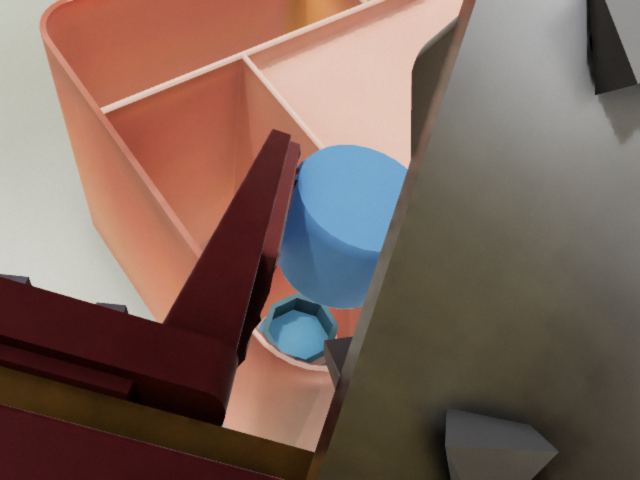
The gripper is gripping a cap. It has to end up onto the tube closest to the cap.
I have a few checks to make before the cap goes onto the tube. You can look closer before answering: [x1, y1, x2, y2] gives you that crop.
[130, 170, 390, 430]
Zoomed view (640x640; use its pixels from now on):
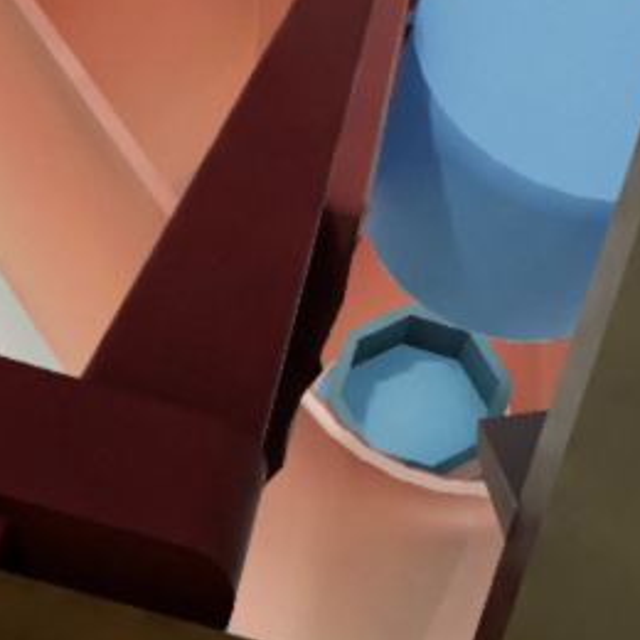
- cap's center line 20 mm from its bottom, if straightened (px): (546, 93)
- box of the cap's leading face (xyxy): [354, 105, 638, 349]
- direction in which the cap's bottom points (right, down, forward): [-0.28, 0.60, 0.75]
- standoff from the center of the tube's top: 43.8 mm
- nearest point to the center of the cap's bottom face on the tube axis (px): (489, 193)
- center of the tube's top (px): (421, 388)
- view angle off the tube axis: 24°
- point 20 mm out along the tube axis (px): (448, 311)
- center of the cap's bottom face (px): (499, 221)

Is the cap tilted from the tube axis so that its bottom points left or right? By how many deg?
left, 4°

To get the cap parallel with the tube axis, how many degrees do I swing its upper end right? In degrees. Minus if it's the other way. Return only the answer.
-4
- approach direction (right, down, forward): [-0.16, 0.50, 0.85]
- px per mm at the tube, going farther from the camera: 8.4

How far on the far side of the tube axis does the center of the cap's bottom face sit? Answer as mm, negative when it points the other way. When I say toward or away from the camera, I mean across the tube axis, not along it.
-2.4

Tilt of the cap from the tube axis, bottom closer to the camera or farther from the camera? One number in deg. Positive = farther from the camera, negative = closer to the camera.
-9

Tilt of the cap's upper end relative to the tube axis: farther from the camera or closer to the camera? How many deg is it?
farther, 9°
